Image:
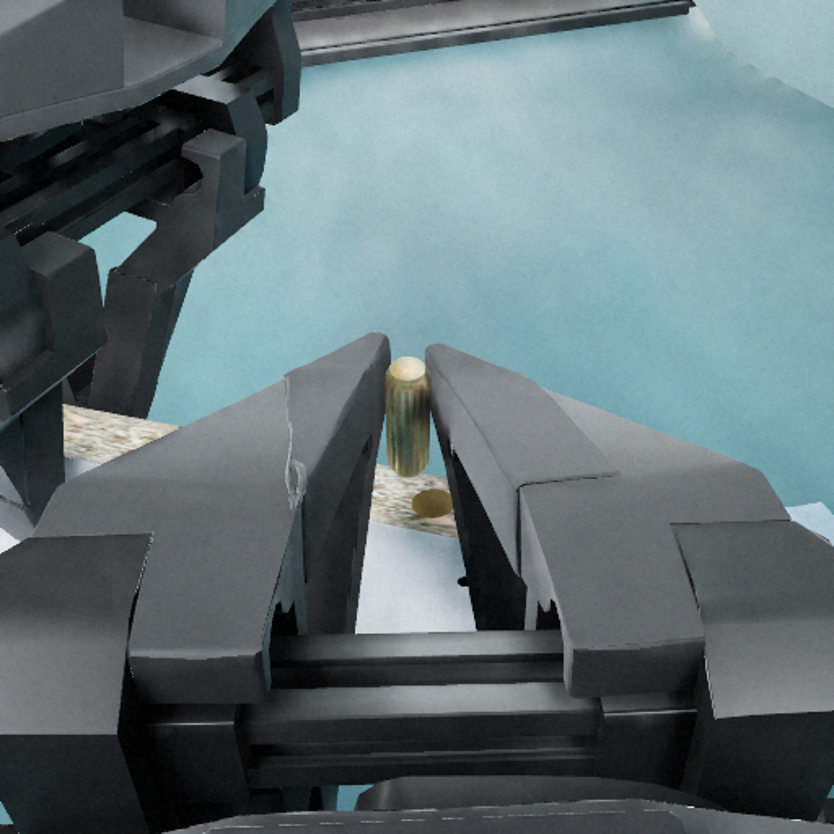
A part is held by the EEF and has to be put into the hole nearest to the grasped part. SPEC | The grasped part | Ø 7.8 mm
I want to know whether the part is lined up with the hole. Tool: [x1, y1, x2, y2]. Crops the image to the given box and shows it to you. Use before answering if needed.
[280, 270, 540, 530]
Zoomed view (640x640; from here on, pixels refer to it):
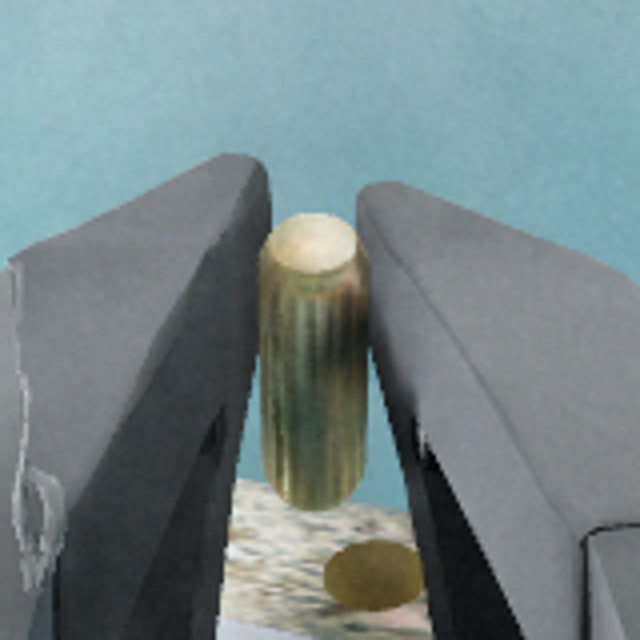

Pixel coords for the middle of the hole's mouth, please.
[375, 576]

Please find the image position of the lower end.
[314, 484]

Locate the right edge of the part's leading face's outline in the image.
[362, 482]

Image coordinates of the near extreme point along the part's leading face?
[316, 520]

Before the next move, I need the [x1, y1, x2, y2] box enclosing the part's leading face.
[267, 449, 361, 520]

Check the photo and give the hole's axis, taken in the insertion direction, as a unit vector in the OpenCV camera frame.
[0.06, 0.81, 0.59]

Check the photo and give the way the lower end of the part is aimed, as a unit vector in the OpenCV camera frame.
[0.00, 0.70, 0.71]

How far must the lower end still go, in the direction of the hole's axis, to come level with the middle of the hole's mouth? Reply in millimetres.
7 mm

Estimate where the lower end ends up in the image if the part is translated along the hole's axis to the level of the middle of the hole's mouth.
[320, 555]

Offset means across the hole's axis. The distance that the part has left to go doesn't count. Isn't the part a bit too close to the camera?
No

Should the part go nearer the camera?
Yes

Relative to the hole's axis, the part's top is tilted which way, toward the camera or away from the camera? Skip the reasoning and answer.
Toward

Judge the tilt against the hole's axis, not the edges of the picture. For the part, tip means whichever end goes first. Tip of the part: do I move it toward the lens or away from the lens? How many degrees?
Toward the lens, 10°

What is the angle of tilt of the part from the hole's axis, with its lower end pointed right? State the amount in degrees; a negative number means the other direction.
-3

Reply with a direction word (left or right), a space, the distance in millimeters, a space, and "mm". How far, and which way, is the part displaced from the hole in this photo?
left 4 mm

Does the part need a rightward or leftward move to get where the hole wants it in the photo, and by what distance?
Rightward, 4 mm

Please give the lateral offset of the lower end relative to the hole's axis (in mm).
5 mm
